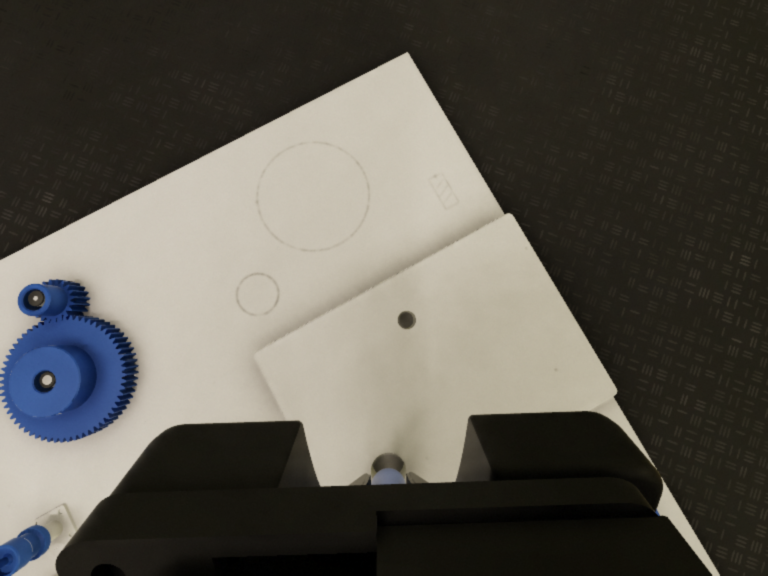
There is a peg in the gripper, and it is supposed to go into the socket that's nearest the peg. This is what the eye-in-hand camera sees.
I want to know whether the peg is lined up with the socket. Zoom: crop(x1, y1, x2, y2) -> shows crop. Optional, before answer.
crop(300, 420, 410, 530)
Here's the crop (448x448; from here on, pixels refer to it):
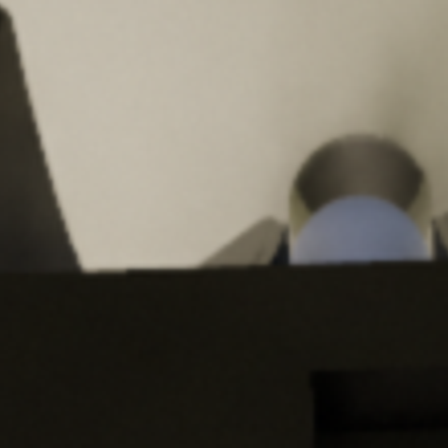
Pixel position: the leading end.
[360, 273]
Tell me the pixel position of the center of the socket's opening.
[360, 208]
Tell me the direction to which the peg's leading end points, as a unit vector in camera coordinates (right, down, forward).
[0.01, 0.34, 0.94]
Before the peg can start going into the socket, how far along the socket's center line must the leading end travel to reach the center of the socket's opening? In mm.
9.0 mm
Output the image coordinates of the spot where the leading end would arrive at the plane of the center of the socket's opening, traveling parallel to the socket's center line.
[358, 239]
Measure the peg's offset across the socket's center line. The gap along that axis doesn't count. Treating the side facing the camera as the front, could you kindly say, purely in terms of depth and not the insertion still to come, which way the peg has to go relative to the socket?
Toward the front
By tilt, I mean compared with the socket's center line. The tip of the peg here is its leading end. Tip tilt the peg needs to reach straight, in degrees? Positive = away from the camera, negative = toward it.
-14°
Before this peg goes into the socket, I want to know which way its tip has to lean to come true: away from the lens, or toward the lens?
Toward the lens
